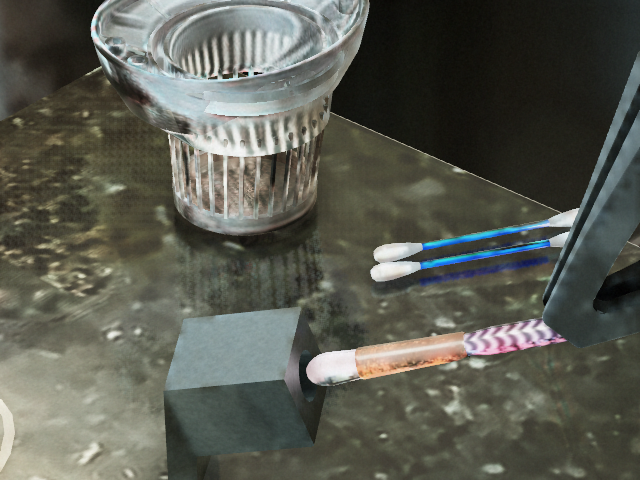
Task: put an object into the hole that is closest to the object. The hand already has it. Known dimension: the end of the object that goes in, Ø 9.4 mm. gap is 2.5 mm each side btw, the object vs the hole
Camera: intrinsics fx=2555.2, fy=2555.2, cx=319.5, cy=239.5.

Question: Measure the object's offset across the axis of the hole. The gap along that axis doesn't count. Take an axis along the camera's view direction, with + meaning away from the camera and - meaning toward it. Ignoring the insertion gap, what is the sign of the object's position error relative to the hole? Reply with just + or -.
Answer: -
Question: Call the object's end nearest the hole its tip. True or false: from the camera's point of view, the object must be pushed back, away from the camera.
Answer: True
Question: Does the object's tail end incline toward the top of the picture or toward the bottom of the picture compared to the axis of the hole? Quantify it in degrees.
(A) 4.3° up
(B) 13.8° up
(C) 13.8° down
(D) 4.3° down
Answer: A
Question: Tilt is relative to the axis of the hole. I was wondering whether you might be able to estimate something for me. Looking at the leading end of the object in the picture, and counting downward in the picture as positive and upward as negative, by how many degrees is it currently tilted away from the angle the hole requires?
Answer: +4.3°
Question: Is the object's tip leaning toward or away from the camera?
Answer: It's leaning toward the camera.
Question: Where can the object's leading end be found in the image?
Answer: (306, 373)
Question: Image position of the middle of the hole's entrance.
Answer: (307, 375)
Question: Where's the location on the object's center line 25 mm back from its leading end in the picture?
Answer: (392, 358)
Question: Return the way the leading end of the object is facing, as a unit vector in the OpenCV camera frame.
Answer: [-0.95, 0.18, 0.26]
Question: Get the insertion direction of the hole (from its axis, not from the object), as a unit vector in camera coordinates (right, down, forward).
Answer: [-0.94, 0.11, 0.33]
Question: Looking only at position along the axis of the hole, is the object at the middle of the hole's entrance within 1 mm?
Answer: Yes
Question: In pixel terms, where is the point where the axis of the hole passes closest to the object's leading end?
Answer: (310, 375)
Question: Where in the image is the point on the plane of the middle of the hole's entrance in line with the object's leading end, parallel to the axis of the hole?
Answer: (303, 373)
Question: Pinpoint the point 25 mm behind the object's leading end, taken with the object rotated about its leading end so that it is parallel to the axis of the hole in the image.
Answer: (391, 364)
